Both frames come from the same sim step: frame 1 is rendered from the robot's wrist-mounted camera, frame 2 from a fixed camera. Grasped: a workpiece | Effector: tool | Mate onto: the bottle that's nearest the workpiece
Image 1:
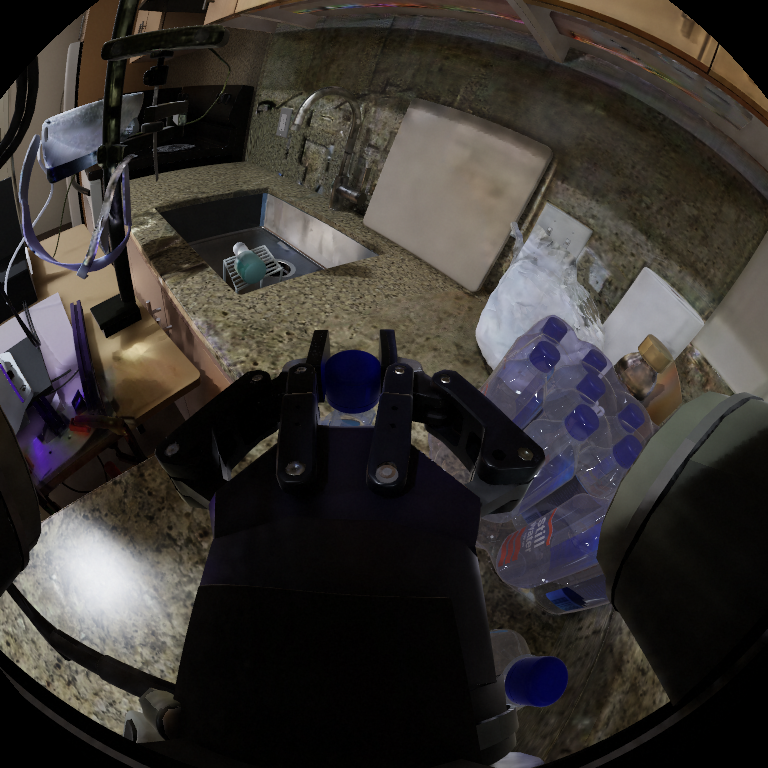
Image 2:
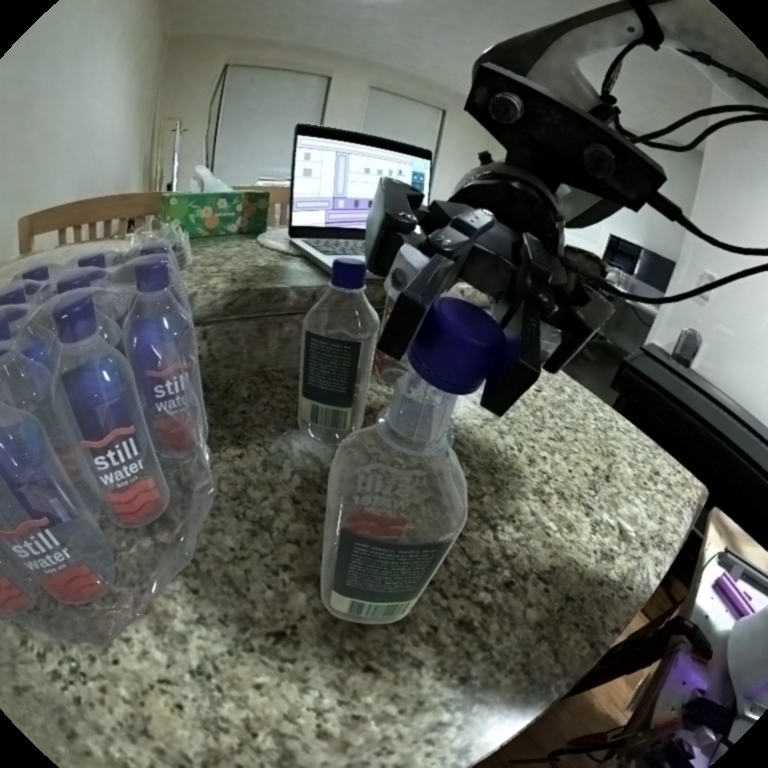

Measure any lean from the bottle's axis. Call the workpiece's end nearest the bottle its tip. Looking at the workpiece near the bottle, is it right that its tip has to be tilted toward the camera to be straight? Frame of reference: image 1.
No
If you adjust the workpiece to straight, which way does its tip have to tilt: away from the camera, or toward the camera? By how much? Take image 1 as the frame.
Away from the camera, 4.2 degrees
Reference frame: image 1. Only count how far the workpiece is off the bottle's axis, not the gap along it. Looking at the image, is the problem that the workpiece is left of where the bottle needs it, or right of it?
It's left of it.
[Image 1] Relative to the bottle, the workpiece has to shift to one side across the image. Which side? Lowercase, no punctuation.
right
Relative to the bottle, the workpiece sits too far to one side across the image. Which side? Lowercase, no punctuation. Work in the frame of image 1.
left
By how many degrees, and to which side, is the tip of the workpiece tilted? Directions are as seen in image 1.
13.9° to the right
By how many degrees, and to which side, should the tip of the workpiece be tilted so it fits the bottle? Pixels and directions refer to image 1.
13.9° to the left
